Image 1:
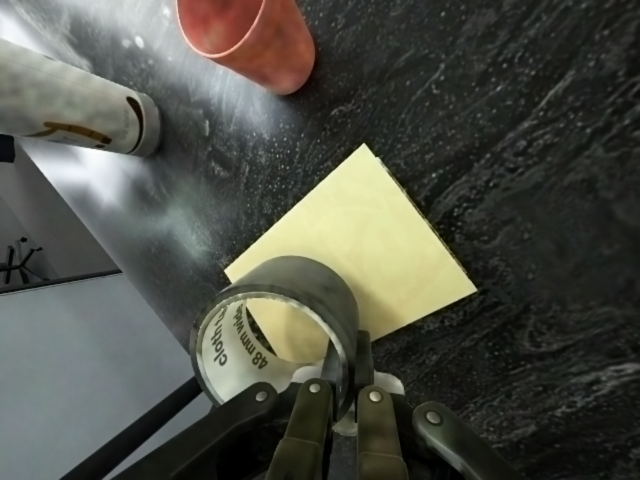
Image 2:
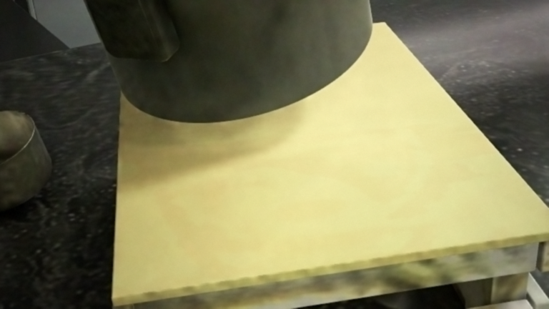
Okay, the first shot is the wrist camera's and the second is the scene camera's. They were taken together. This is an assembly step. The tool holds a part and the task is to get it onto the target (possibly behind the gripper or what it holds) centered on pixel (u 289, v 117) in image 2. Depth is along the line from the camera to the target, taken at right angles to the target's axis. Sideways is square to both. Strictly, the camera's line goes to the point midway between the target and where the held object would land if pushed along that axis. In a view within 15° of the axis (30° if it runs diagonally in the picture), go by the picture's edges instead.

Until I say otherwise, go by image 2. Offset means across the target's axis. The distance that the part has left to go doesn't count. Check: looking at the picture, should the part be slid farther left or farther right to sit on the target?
Farther right

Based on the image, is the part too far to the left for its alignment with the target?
Yes

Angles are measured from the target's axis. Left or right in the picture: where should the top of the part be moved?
Right

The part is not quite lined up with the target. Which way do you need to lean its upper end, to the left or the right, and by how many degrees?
To the right, 9°

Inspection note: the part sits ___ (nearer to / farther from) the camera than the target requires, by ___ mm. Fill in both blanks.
Farther from, 24.0 mm

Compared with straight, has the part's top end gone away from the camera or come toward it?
Toward

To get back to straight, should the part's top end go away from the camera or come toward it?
Away

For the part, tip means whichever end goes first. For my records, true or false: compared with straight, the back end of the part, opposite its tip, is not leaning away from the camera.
True
